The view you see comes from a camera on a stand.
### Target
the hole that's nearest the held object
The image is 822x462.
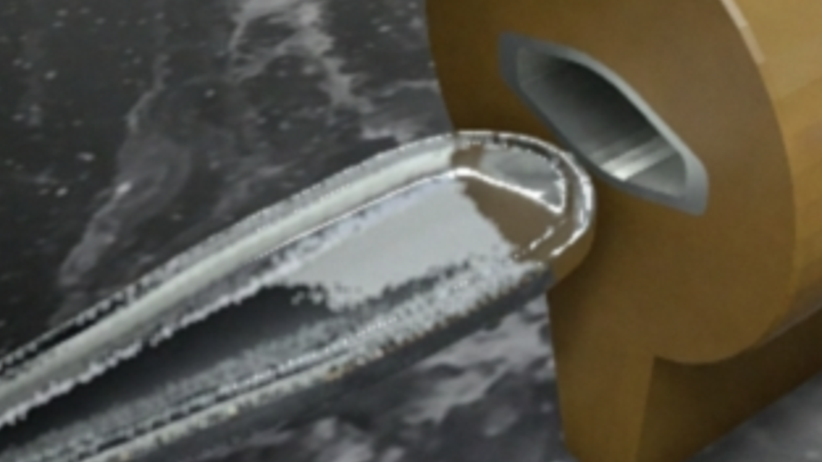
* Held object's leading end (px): [572, 167]
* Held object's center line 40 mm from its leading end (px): [154, 372]
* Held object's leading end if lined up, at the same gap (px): [586, 127]
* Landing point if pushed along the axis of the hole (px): [584, 160]
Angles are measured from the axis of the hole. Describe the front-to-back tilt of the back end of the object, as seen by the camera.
Leaning away from the camera
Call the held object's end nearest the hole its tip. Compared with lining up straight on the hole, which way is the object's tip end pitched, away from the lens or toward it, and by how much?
Toward the lens, 2°
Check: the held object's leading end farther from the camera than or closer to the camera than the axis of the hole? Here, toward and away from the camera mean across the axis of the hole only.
Farther
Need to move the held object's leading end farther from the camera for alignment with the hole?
No
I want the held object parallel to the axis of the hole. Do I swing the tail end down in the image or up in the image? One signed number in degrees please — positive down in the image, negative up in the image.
1
